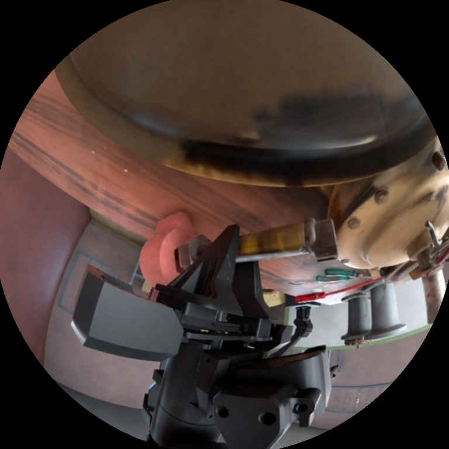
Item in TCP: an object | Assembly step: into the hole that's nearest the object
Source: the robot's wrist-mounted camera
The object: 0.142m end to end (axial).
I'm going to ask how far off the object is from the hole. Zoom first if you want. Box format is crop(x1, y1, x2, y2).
crop(140, 120, 360, 340)
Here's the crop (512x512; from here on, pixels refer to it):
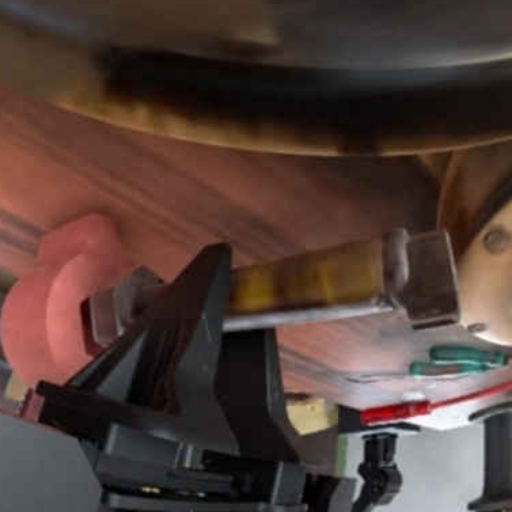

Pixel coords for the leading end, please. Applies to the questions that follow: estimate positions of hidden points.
(122, 315)

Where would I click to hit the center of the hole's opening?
(114, 325)

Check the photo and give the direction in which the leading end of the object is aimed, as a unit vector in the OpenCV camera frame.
[-0.76, 0.22, 0.61]

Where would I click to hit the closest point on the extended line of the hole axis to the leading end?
(119, 324)

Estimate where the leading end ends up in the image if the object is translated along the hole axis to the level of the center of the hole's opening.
(117, 316)

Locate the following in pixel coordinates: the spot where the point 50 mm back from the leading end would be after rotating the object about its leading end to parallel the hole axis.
(208, 302)

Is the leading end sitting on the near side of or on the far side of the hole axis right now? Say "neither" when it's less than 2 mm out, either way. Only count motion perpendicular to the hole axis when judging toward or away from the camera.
Far side

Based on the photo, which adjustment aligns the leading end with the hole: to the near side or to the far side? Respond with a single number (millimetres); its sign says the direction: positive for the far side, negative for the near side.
-2.7

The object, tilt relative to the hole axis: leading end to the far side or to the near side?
Far side

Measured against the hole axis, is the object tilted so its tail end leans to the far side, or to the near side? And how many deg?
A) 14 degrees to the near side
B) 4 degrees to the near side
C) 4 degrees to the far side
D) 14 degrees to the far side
B
